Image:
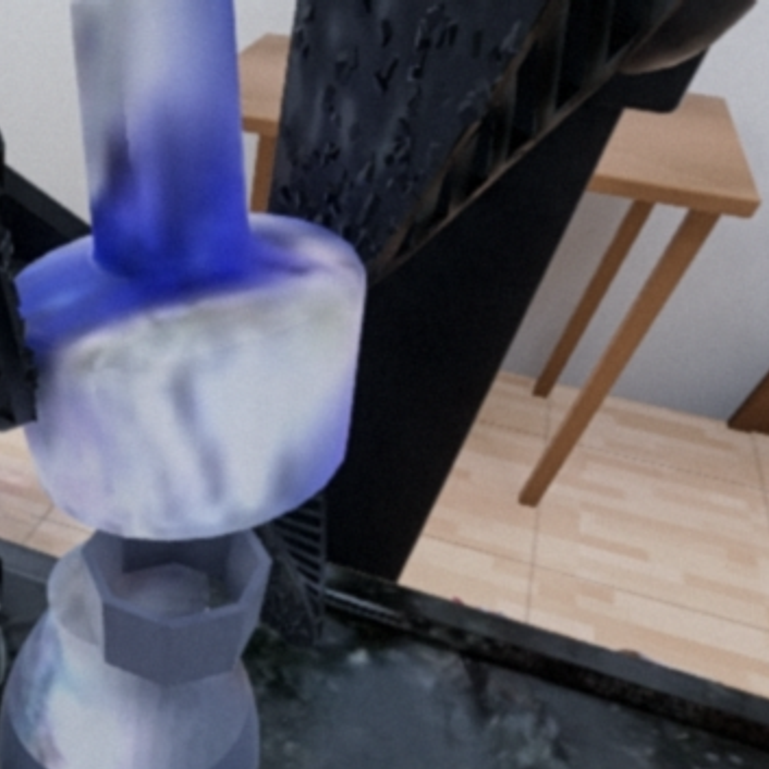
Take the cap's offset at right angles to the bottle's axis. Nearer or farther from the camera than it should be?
nearer

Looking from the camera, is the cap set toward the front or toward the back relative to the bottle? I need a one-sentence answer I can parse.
It is set toward the front.

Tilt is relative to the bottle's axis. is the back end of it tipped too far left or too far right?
left

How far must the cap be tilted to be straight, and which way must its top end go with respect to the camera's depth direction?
4 degrees, top end toward the camera
